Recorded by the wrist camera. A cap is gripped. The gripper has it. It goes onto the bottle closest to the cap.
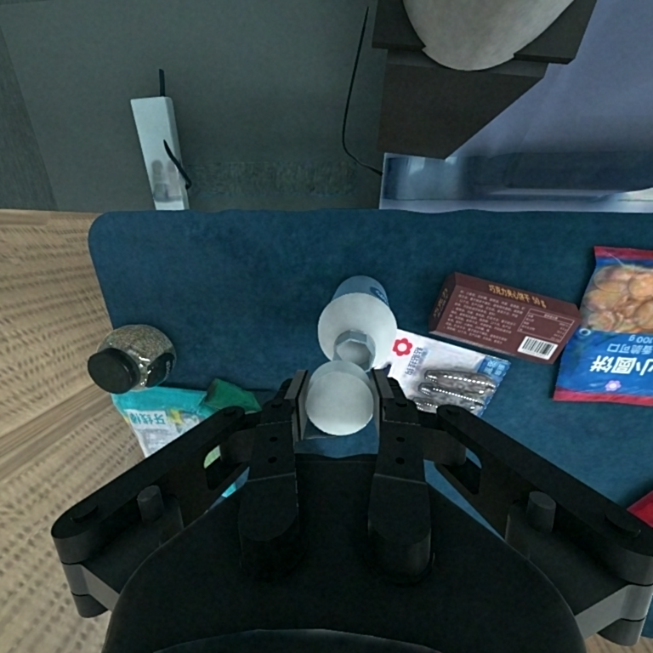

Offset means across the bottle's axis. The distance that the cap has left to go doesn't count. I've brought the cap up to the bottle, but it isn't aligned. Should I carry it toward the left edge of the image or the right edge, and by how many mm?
The right edge, 5.5 mm
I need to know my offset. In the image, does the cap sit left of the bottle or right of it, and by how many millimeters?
Left of it, 5.5 mm
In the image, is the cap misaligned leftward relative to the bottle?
Yes
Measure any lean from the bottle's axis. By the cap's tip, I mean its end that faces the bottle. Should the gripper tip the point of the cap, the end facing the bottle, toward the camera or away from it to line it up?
Toward the camera
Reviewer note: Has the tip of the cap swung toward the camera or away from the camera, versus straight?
The tip has swung 11.4° away from the camera.
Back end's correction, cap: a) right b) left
b
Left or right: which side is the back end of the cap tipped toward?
Right
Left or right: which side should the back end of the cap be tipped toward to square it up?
Left
